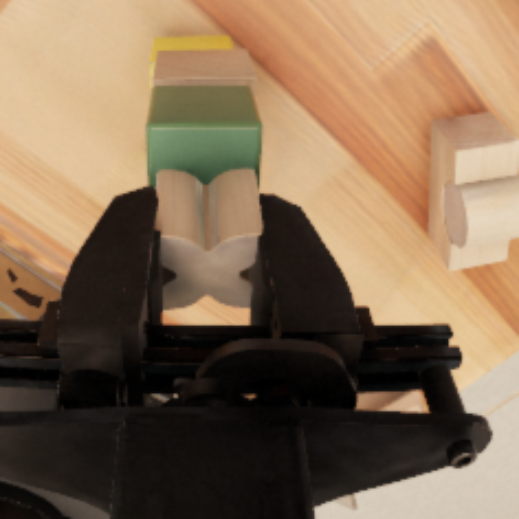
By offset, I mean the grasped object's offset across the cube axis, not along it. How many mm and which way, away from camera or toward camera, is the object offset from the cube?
7 mm away from the camera.
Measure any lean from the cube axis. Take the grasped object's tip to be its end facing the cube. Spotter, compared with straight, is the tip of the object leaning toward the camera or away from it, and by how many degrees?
Toward the camera, 8°
